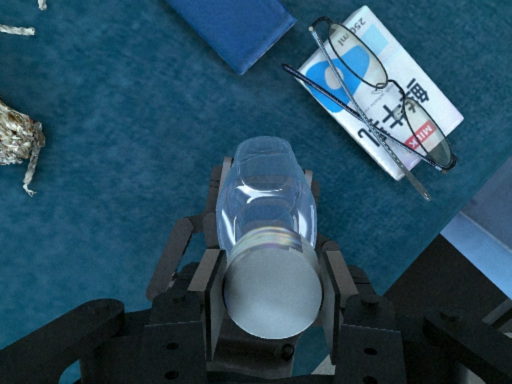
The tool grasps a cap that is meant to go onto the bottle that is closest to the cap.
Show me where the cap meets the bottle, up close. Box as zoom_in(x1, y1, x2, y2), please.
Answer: zoom_in(180, 170, 350, 340)
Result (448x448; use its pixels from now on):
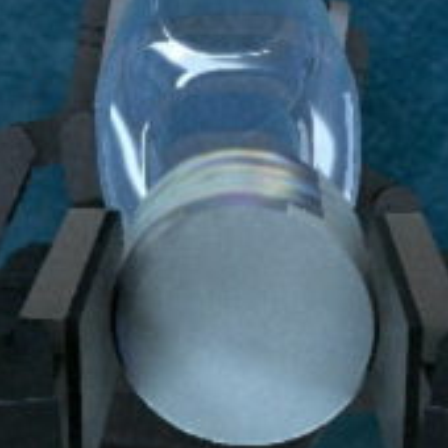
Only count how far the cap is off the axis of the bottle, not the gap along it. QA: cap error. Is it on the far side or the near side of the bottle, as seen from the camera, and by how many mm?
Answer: Near side, 4 mm
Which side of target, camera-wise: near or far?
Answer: Near.
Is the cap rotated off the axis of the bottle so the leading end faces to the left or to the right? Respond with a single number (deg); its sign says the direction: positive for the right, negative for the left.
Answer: +1.2
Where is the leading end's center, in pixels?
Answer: [245, 263]
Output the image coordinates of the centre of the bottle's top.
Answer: [229, 206]
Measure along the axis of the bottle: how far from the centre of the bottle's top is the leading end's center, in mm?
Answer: 28 mm
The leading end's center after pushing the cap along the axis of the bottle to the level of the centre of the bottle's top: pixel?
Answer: [241, 186]
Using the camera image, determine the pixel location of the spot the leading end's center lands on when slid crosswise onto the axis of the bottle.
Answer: [231, 287]
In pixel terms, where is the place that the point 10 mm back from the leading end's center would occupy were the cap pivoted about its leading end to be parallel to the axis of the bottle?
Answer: [246, 297]
